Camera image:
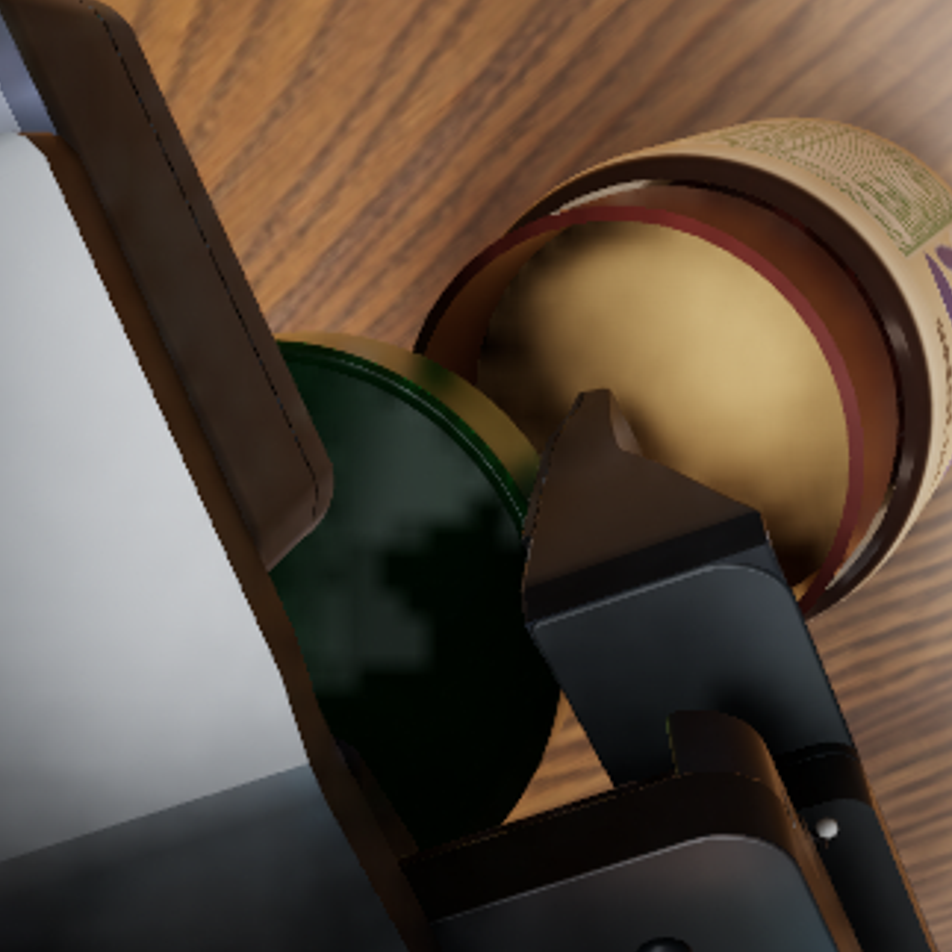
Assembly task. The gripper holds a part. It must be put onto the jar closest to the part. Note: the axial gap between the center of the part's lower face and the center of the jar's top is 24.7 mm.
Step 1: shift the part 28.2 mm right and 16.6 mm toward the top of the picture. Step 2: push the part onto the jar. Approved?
Not yet. Swing the part's back end 15 deg left and 11 deg toward the bottom of the picture, pivoting on its leading end. Then make that move, and guide it straight on.

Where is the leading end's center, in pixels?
(314, 608)

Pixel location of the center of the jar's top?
(616, 454)

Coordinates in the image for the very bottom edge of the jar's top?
(602, 677)

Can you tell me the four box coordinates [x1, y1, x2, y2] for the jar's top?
[400, 206, 862, 680]

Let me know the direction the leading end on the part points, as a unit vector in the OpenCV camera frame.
[0.22, -0.20, 0.95]

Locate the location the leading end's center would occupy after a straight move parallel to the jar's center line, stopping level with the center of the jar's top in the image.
(407, 546)

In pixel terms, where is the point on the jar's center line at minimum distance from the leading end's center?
(537, 513)

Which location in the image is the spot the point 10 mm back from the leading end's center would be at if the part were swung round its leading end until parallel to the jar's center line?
(271, 636)

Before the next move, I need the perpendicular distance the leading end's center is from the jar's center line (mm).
32.7 mm
